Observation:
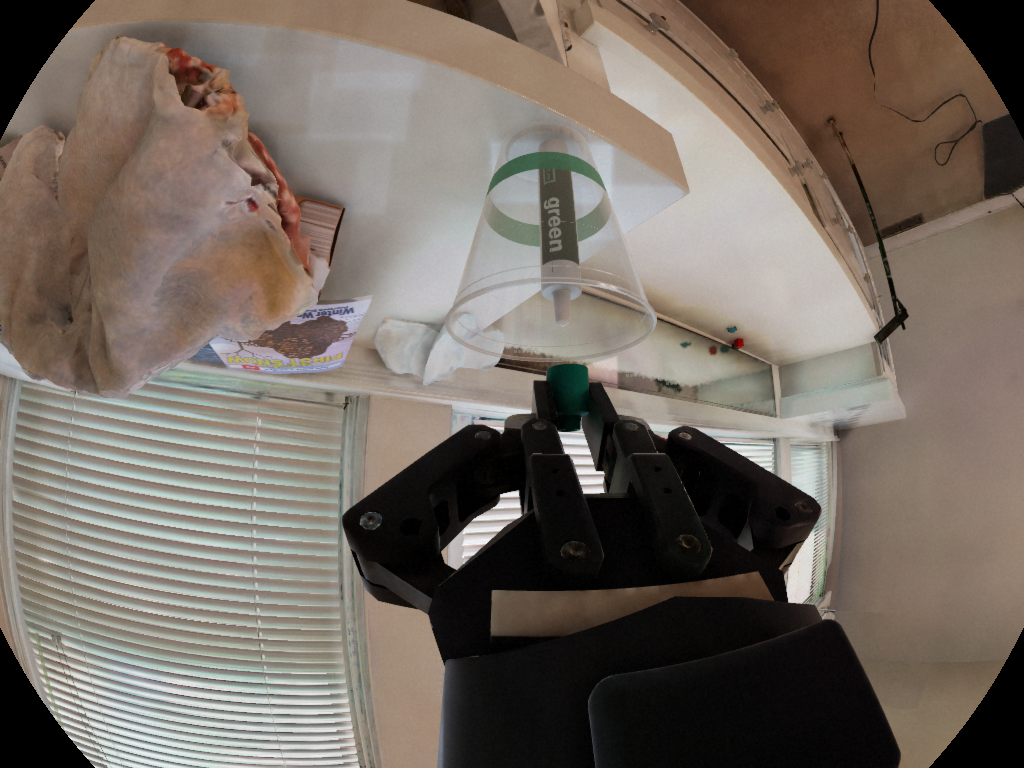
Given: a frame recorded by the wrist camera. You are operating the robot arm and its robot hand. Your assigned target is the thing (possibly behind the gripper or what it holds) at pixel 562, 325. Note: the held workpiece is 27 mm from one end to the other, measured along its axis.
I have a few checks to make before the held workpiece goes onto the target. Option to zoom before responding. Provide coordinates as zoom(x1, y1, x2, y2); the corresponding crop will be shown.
zoom(470, 300, 640, 470)
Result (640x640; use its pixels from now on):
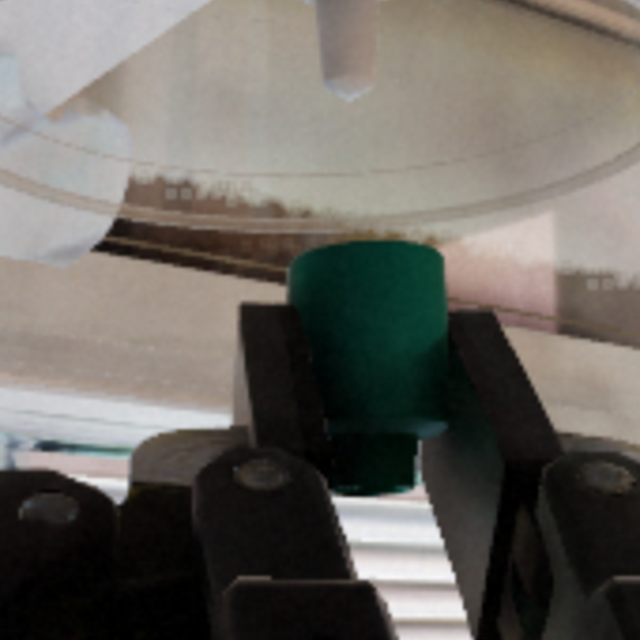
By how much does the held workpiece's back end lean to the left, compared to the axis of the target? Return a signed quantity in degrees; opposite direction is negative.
0
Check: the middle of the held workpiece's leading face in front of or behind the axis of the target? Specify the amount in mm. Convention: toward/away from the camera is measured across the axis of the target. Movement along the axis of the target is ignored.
Behind, 10.3 mm
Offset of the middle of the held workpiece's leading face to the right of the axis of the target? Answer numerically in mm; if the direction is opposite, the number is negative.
1.3
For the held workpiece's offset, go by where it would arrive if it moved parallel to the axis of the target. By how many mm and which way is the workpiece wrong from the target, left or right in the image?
1.3 mm right
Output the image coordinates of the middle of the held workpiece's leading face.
(365, 258)
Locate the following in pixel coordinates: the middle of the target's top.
(349, 96)
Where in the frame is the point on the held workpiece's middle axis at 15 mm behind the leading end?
(367, 385)
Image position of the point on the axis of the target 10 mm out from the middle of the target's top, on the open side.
(351, 180)
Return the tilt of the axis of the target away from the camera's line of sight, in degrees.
68 degrees
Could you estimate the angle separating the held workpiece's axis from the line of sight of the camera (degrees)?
73 degrees
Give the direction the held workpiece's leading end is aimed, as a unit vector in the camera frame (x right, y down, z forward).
[0.02, -0.97, 0.25]
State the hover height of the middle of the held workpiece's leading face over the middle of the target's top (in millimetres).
16.2 mm
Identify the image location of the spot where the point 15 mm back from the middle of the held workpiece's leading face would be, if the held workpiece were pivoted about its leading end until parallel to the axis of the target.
(368, 385)
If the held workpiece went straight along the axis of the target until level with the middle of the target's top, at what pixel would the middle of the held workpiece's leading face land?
(361, 128)
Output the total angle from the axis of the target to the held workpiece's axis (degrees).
1 degree
